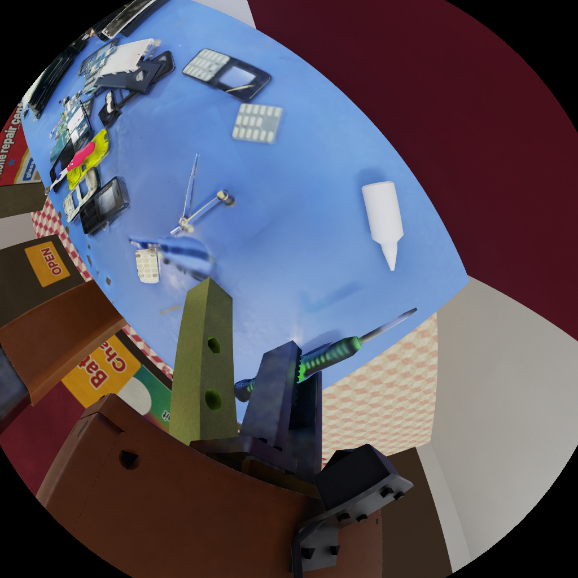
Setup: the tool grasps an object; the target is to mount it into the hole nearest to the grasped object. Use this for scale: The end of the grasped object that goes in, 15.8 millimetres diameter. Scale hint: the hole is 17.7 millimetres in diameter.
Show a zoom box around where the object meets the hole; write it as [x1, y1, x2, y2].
[170, 340, 270, 440]
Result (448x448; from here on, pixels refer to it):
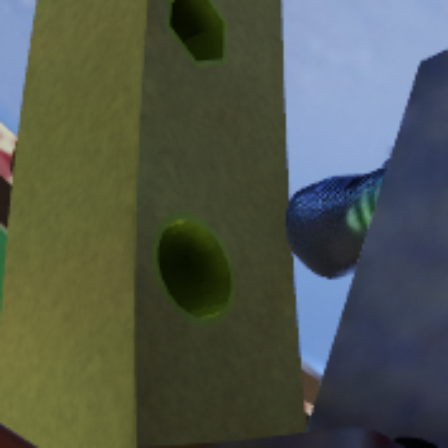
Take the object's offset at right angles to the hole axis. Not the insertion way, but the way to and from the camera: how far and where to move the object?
2.9 mm closer to the camera
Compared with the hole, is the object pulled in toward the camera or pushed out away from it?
Pushed out
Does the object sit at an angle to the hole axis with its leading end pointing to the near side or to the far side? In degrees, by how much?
far side, 7 degrees
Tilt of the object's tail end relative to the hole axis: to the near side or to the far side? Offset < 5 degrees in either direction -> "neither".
near side
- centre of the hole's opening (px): (195, 268)
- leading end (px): (310, 236)
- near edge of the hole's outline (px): (161, 278)
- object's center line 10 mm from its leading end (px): (354, 220)
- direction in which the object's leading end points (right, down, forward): [-0.81, 0.50, 0.32]
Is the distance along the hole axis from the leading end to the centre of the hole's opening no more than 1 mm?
no
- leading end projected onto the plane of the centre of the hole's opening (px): (206, 268)
